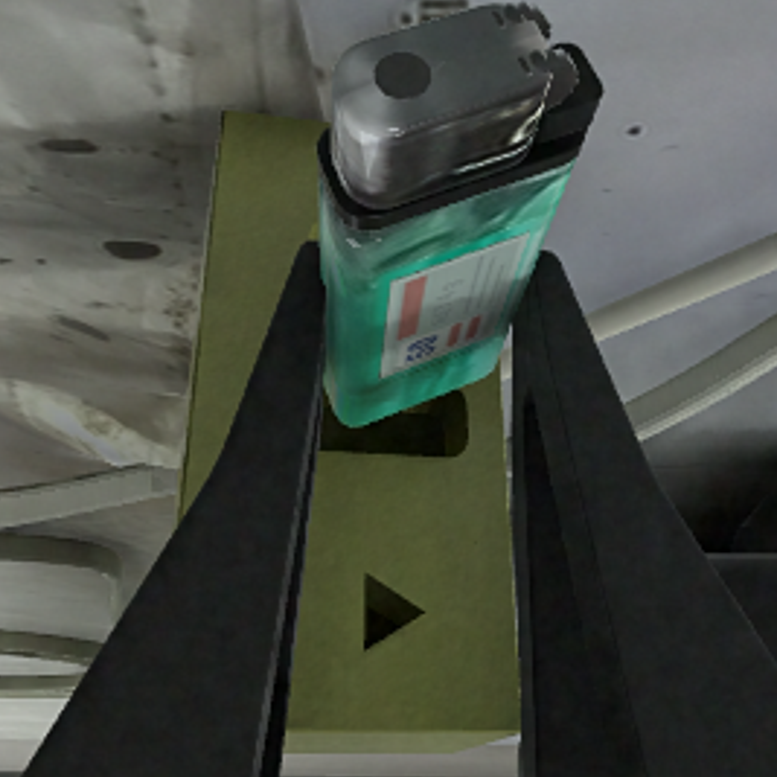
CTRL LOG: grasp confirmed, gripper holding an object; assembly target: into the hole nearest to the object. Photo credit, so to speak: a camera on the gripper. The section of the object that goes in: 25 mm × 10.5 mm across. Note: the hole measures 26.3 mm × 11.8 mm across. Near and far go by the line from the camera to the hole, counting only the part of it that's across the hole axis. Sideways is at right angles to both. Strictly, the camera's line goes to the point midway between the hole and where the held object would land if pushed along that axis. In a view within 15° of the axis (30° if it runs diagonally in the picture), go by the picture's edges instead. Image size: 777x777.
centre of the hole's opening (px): x=385, y=416
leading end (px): x=409, y=369
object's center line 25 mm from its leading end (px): x=422, y=304
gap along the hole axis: 15 mm
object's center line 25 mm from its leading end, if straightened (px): x=453, y=298
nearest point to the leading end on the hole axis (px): x=406, y=382
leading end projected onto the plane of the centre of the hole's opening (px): x=388, y=404
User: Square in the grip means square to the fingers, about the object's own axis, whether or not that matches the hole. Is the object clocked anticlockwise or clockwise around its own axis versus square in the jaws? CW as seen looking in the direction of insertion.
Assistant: anticlockwise
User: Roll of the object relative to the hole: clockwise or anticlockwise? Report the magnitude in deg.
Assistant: 22° anticlockwise
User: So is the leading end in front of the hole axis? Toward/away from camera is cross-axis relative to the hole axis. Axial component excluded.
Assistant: no
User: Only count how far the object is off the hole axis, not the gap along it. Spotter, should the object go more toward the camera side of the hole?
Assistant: Yes
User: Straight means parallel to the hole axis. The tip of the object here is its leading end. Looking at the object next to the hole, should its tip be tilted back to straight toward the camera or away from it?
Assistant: Its tip should be tilted back toward the camera.
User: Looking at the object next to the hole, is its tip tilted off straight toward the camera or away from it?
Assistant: Its tip is tilted off away from the camera.
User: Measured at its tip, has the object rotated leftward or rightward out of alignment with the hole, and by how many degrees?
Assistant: Rightward, 7°
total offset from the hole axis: 2 mm
